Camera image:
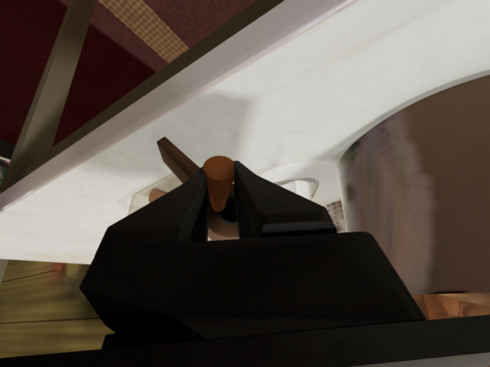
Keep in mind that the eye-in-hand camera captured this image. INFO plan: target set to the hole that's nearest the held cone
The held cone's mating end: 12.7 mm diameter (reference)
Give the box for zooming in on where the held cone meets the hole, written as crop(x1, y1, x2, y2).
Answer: crop(170, 160, 270, 260)
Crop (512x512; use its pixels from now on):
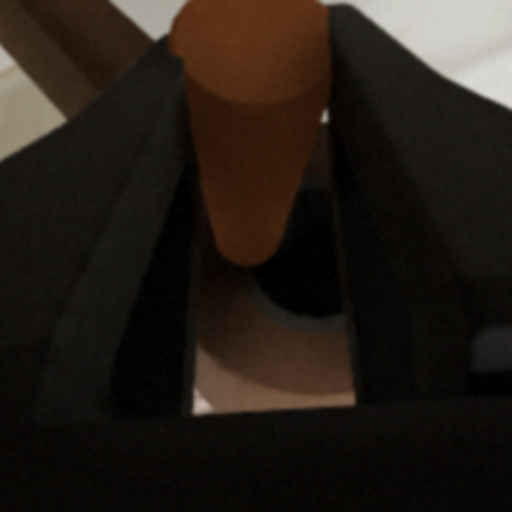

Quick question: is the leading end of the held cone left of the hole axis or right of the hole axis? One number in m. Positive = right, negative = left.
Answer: -0.0087

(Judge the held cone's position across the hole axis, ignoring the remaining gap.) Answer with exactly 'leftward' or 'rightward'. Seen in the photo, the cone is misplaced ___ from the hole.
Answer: leftward

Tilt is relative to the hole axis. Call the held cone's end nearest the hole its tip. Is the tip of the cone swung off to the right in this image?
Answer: Yes.

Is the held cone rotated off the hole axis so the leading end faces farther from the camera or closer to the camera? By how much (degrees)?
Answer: 10 deg closer
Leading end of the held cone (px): [247, 243]
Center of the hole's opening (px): [317, 251]
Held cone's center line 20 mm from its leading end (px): [251, 152]
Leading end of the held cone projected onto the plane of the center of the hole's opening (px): [247, 246]
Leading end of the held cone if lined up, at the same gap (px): [317, 248]
